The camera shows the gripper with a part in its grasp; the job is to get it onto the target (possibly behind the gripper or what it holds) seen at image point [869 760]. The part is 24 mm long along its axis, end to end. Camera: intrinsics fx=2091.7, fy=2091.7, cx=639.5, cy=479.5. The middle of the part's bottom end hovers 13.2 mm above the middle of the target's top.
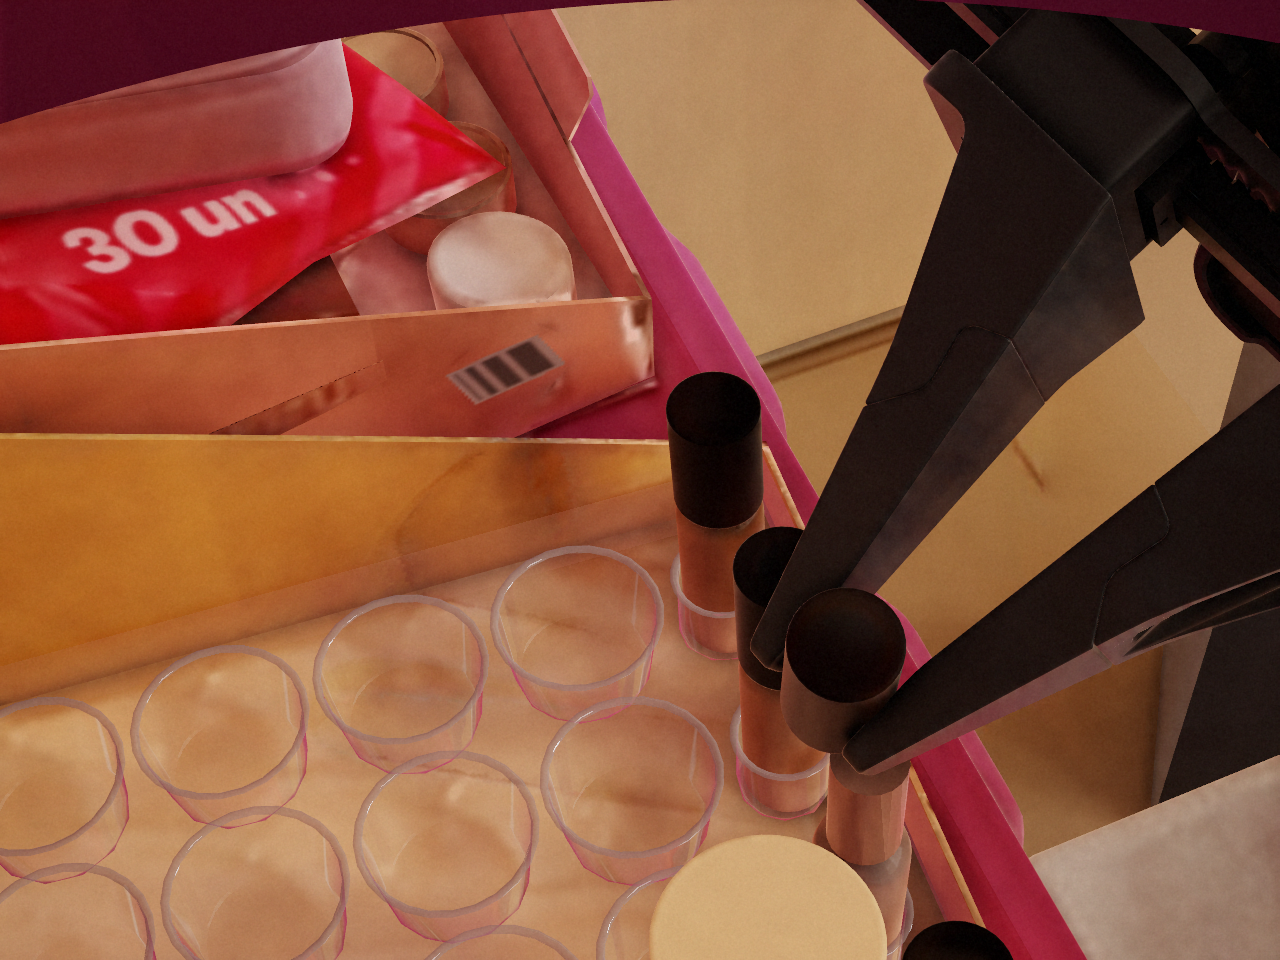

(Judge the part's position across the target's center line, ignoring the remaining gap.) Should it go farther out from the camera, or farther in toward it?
Farther in toward the camera, 0.9 mm.

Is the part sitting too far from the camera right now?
Yes

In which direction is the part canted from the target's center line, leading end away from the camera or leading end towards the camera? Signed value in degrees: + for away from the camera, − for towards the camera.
15.0

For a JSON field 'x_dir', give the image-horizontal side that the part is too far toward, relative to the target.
left

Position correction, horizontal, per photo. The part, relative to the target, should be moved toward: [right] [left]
Right

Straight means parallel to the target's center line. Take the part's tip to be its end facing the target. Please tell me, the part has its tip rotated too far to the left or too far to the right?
Too far to the left.

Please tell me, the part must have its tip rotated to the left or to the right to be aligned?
To the right.
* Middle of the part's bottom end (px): (835, 700)
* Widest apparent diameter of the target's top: 82 px
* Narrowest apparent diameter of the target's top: 70 px
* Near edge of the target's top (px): (867, 795)
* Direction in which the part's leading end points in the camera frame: [0.04, 0.38, 0.92]
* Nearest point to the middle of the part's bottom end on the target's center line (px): (874, 709)
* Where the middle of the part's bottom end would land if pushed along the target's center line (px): (833, 751)
